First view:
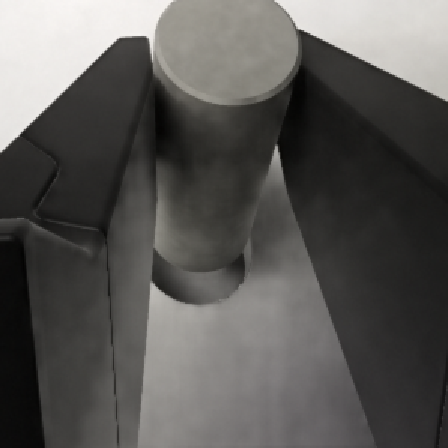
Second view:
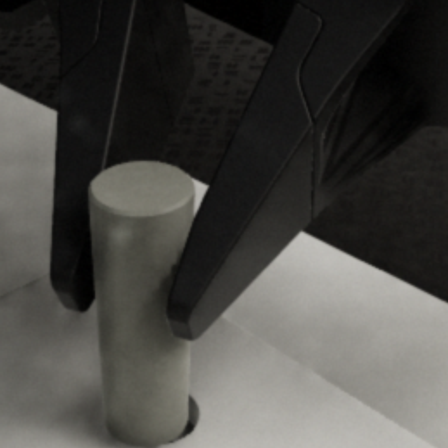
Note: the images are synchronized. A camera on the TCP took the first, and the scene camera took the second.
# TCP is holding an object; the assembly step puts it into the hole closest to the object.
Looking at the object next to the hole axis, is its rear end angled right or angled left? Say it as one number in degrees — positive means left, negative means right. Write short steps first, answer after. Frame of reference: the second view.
Lower end at (145, 418)
30 mm back along its center line: (143, 291)
If it were straight, that would be at (139, 288)
The difference has a component of 3.7 px right
At about 5.98 px/mm, that's 3.7 / 5.98 = 0.6 mm
Its rear end leans asin(0.6 / 30) = 1° that way, so its lower end points left
Final answer: -1

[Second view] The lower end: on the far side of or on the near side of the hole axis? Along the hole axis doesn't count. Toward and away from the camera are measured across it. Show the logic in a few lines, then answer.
The second view: lower end at (145, 418), hole at (154, 413)
The first view: lower end at (197, 221), hole at (195, 246)
Let g be the gap along the axis, d the offset away from the second view's camera, and s the offset to the right in the second view
s ≈ -1.8 mm
In the second view it looks -0.9 mm out along the axis: 0.73 g + 0.68 d + 0.01 s = -0.9
In the first view it looks 3.6 mm out along the axis: 0.36 g - 0.68 d - 0.63 s = 3.6
Solving: g = 1.5 mm, d = -2.9 mm
Final answer: Near side

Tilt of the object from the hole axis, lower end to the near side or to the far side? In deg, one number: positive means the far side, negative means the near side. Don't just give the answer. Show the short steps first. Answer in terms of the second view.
If it were straight, the object would be seen about 47° from end-on
It's seen about 45° from end-on
Its rear end leans 47 - 45 = 2° to the near side, so its lower end points to the far side
Final answer: +2
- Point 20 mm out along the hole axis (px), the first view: (209, 192)
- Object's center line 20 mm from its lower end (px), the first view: (207, 162)
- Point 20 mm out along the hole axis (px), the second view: (151, 332)
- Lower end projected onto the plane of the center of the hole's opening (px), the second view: (145, 423)
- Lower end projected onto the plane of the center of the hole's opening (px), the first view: (196, 225)
